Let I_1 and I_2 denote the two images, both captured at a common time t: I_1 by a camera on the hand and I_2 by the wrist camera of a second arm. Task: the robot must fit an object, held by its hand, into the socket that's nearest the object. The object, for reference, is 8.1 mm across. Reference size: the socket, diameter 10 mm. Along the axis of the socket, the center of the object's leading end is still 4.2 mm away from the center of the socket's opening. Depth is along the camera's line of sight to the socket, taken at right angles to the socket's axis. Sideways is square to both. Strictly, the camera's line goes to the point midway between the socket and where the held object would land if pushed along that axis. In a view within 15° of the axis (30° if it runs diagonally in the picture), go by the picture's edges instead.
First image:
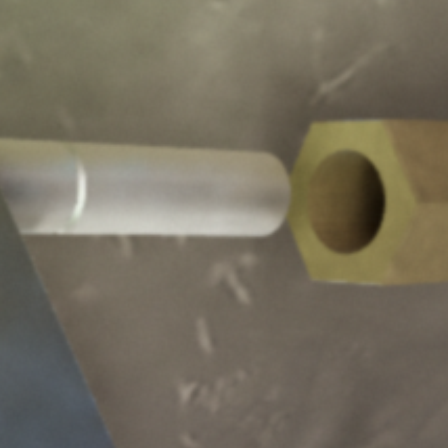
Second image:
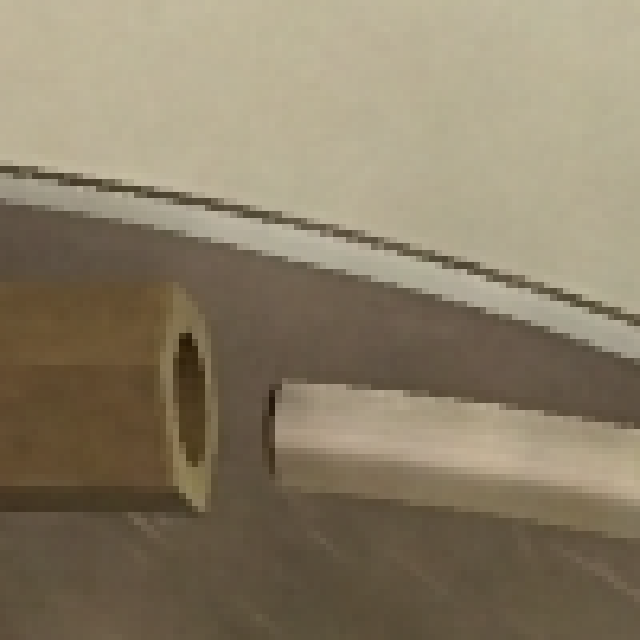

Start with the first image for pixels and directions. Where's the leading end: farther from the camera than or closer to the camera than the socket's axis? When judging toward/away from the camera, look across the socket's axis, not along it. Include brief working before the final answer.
The first image: leading end at (266, 194), socket at (345, 201)
The second image: leading end at (272, 433), socket at (191, 399)
Let g be the gap along the axis, d the offset away from the first image's camera, and s the offset downward in the first image
s ≈ -0.8 mm
In the first image it looks 7.4 mm out along the axis: 0.68 g + 0.73 d = 7.4
In the second image it looks 5.3 mm out along the axis: 0.98 g + 0.2 d + 0.05 s = 5.3
Solving: g = 4.2 mm, d = 6.2 mm
Answer: farther
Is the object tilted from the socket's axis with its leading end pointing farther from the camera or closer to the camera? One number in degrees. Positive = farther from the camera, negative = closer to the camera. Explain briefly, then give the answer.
Leading end at (266, 194)
20 mm back along its center line: (102, 189)
If it were straight, that would be at (105, 195)
The difference has a component of 3.0 px farther from the camera
At about 7.06 px/mm, that's 3.0 / 7.06 = 0.4 mm
Its back end leans asin(0.4 / 20) = 1° that way, so its leading end points closer to the camera
Answer: -1
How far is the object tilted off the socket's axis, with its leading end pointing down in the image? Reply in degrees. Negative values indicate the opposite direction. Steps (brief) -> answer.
Leading end at (266, 194)
20 mm back along its center line: (102, 189)
If it were straight, that would be at (105, 195)
The difference has a component of 6.5 px up in the image
At about 11.27 px/mm, that's 6.5 / 11.27 = 0.6 mm
Its back end leans asin(0.6 / 20) = 2° that way, so its leading end points down in the image
Answer: 2
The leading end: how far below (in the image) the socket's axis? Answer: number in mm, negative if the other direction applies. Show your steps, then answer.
Leading end at (266, 194), socket at (345, 201)
Gap along the axis ≈ 4.2 mm
Pushed straight in, it lands at (297, 193)
Its miss has a component of 8.4 px up in the image
Scale that way ≈ 10.38 px/mm
Offset = 8.4 / 10.38 = 0.8 mm
Answer: -0.8
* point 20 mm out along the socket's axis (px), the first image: (187, 204)
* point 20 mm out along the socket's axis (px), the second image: (502, 422)
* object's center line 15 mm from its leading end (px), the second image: (496, 460)
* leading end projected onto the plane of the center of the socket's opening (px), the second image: (211, 430)
